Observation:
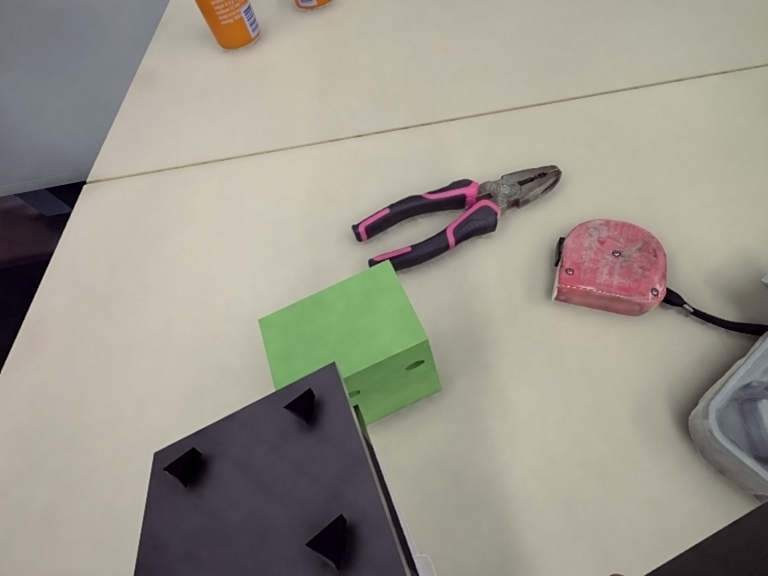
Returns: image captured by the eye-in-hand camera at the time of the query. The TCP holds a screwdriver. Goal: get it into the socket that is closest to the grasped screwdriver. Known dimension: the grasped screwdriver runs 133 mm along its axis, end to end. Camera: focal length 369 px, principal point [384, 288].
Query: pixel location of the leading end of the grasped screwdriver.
[354, 405]
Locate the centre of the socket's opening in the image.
[351, 395]
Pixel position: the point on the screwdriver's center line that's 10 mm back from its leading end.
[361, 425]
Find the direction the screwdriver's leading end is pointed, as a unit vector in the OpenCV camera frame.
[-0.34, -0.53, 0.78]
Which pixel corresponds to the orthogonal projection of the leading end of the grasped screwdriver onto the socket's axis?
[354, 405]
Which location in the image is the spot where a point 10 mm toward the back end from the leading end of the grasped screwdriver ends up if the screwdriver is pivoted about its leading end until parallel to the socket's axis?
[362, 428]
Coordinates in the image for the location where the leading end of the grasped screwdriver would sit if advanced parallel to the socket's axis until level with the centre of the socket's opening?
[350, 395]
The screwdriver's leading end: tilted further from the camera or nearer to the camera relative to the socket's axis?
further
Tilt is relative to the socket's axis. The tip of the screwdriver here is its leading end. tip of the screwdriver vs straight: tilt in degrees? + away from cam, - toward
+22°
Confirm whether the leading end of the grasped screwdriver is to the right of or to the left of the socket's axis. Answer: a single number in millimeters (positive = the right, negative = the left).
0
